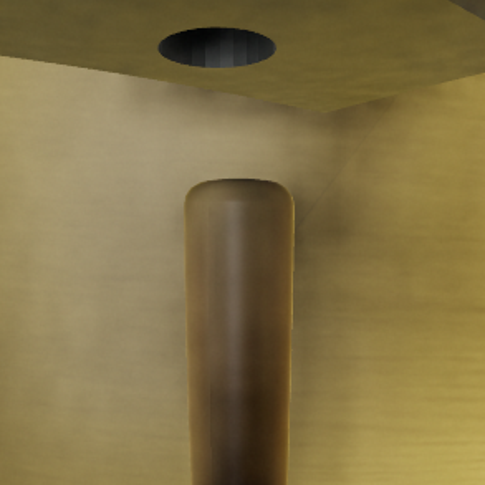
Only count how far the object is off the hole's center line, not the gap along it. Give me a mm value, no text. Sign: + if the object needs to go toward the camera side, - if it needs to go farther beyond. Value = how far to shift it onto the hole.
4
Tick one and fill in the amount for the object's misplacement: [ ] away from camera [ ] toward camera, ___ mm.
Away from camera, 4 mm
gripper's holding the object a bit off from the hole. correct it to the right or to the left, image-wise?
to the left
